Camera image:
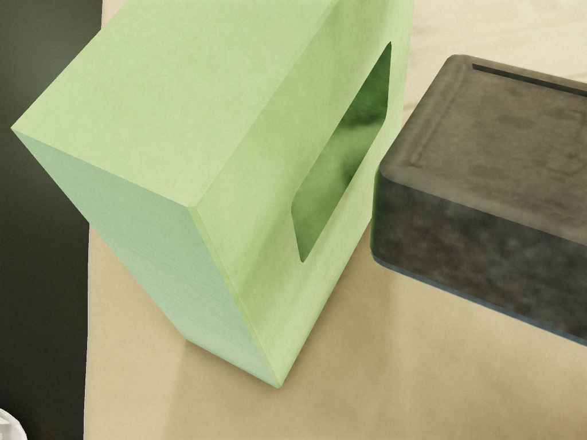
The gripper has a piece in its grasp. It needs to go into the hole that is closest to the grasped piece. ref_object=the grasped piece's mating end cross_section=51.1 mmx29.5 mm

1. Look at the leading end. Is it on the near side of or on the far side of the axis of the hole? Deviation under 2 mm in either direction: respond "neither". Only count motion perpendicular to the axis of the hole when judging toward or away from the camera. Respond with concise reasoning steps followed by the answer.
Leading end at (407, 151), hole at (346, 154)
Gap along the axis ≈ 14.2 mm
Pushed straight in, it lands at (353, 132)
Its miss has a component of 0.5 px to the near side
Scale that way ≈ 1.07 px/mm
Offset = 0.5 / 1.07 = 0.5 mm
=> neither

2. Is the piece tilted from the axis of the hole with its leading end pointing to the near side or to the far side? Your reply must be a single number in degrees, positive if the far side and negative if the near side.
2

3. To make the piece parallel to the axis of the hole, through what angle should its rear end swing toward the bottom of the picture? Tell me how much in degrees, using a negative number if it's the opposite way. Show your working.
Leading end at (407, 151)
30 mm back along its center line: (534, 190)
If it were straight, that would be at (531, 196)
The difference has a component of 6.1 px toward the top of the picture
At about 4.54 px/mm, that's 6.1 / 4.54 = 1.3 mm
Its rear end leans asin(1.3 / 30) = 2° that way, so its leading end points toward the bottom of the picture
=> 2

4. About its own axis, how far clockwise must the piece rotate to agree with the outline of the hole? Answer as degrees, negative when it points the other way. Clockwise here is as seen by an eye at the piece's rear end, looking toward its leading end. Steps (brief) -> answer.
Across its leading end, its midline runs from (401, 192) to (413, 103)
Matched to the hole, that would run from (406, 184) to (408, 112)
So it's rolled about 12° clockwise
=> -12

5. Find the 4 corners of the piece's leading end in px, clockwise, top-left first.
(448, 50), (433, 138), (363, 256), (370, 169)

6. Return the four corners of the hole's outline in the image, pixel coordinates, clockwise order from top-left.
(392, 35), (386, 118), (301, 267), (289, 203)

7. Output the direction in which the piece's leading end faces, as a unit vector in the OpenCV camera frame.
[-0.87, -0.33, 0.35]
